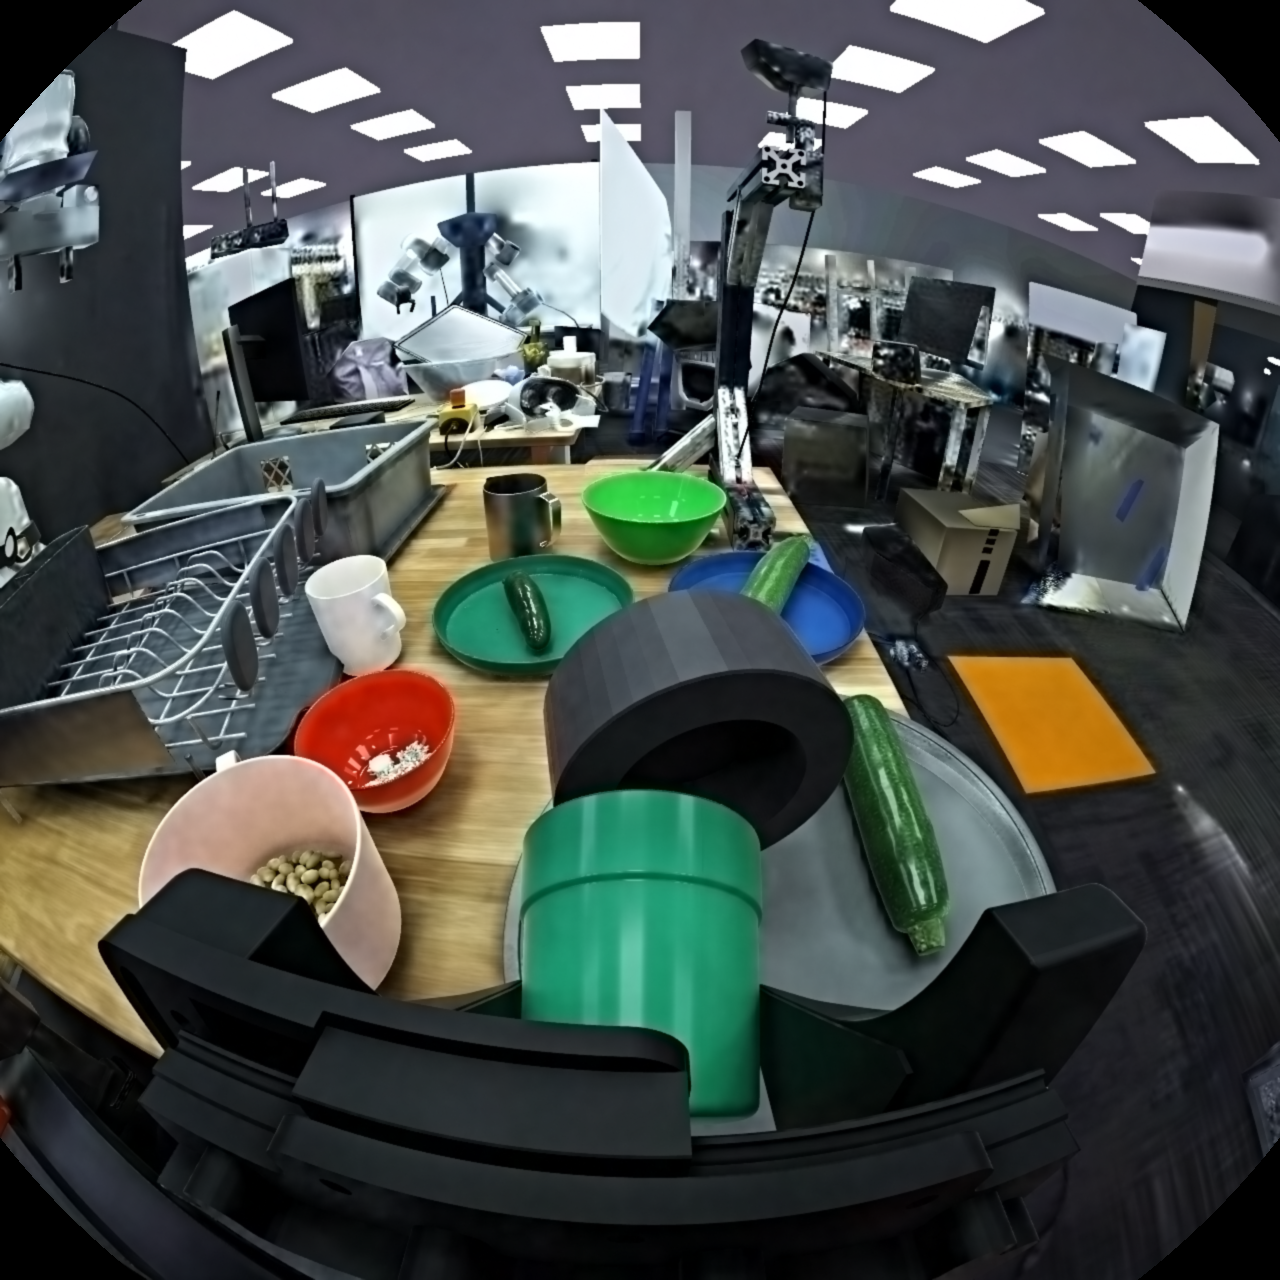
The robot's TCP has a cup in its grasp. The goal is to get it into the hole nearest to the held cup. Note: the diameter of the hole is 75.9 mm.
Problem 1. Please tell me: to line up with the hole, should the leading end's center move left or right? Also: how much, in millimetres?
right, 29.7 mm
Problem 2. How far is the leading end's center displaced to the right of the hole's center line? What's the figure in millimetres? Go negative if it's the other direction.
-29.7
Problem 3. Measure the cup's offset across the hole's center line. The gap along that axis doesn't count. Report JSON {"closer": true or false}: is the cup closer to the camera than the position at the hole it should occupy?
{"closer": true}
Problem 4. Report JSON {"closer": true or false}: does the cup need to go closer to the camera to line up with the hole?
{"closer": false}
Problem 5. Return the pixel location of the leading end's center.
(641, 858)
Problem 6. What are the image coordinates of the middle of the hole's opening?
(712, 794)
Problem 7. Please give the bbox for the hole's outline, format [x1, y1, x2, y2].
[611, 719, 806, 851]
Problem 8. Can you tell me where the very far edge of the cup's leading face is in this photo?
(663, 906)
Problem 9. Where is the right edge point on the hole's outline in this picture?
(806, 761)
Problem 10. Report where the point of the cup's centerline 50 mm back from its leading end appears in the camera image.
(640, 1009)
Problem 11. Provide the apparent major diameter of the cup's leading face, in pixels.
236 px
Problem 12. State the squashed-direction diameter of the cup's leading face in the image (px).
120 px
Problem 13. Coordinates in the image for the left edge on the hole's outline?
(614, 823)
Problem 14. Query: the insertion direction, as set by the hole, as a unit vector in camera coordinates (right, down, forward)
[-0.20, -0.57, 0.80]
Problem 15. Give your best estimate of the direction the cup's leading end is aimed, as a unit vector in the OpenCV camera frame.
[0.01, -0.61, 0.80]
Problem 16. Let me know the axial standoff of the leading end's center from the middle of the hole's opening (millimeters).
28.2 mm
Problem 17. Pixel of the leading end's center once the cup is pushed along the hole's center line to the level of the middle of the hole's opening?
(625, 791)
